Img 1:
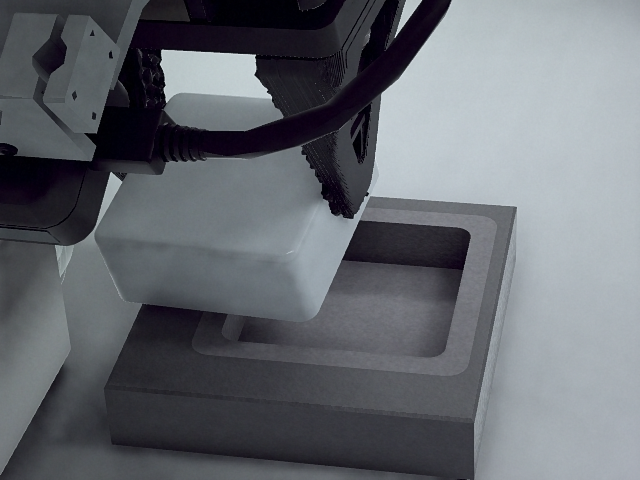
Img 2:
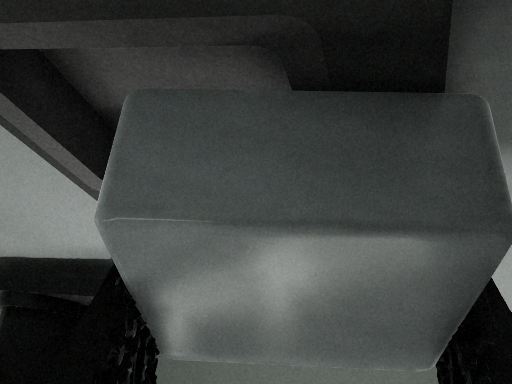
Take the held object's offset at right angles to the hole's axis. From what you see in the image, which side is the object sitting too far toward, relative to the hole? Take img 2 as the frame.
The right
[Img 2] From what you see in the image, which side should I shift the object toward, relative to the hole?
The left
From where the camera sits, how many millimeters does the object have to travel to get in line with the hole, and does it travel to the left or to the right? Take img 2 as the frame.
28.8 mm, to the left
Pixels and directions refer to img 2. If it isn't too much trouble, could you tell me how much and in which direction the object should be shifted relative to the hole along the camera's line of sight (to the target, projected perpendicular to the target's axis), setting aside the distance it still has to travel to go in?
4.5 mm away from the camera
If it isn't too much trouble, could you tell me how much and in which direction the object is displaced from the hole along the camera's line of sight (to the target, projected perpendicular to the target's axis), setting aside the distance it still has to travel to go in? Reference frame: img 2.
4.5 mm toward the camera
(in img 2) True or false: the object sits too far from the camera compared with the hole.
False
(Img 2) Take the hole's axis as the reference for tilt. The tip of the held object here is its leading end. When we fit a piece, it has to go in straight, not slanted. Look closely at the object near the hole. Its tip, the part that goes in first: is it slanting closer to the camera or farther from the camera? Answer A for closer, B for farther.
B
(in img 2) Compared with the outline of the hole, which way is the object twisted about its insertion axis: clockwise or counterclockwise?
It's twisted clockwise.
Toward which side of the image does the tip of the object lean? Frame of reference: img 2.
Left
